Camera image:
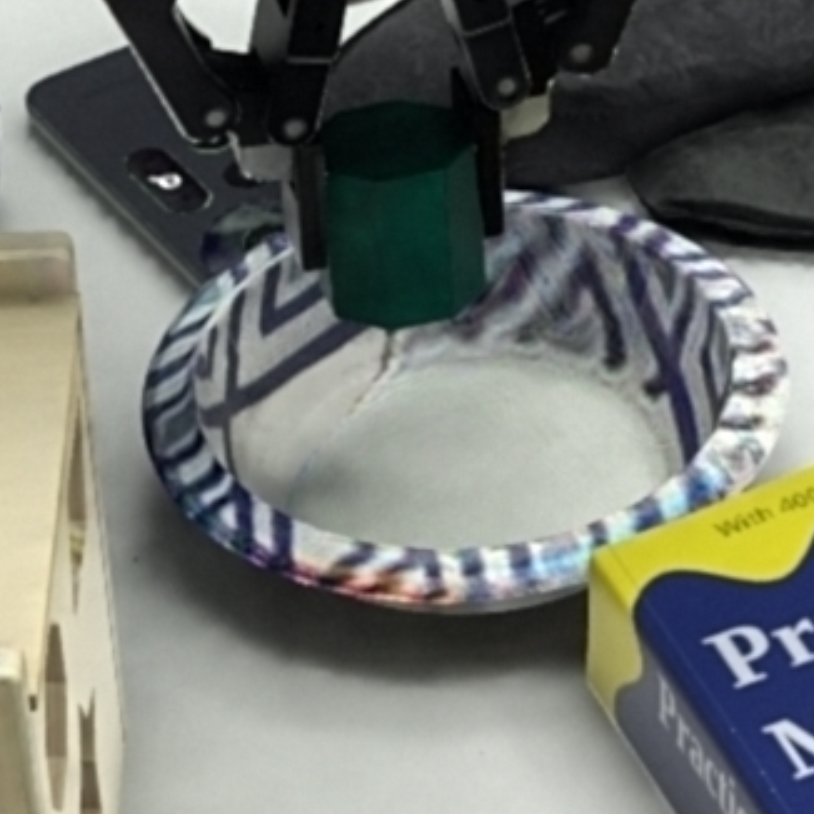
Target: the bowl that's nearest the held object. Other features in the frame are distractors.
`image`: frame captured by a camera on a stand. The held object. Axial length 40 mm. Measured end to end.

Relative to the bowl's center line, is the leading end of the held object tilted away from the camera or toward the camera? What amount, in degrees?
Toward, 8°
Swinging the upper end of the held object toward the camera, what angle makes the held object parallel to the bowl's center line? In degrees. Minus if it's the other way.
8
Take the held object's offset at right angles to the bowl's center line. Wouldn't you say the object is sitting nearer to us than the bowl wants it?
No
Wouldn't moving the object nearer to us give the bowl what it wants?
Yes
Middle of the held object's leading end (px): (403, 288)
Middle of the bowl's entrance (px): (463, 372)
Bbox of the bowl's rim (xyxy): [196, 209, 731, 549]
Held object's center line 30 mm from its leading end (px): (392, 176)
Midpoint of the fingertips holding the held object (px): (395, 238)
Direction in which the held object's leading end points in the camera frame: [0.06, 0.86, 0.50]
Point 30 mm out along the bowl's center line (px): (458, 273)
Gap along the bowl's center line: 22 mm
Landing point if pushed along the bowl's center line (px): (407, 361)
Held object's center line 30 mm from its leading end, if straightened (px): (397, 186)
